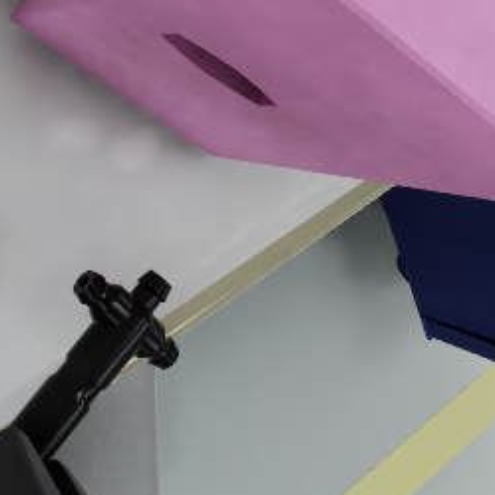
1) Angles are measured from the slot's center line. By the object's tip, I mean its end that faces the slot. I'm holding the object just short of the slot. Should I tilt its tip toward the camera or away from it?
Toward the camera.

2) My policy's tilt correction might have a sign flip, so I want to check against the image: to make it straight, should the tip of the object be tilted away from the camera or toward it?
The tip should be tilted toward the camera.

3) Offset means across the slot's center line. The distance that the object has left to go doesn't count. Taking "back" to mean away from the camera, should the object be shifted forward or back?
forward

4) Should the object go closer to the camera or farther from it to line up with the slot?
Closer

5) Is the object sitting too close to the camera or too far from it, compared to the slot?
Too far

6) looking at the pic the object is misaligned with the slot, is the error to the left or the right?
to the right

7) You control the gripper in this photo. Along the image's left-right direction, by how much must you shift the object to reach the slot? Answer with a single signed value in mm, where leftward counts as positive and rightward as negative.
+6.8 mm

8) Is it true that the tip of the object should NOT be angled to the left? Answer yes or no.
no

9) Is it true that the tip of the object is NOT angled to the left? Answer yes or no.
yes
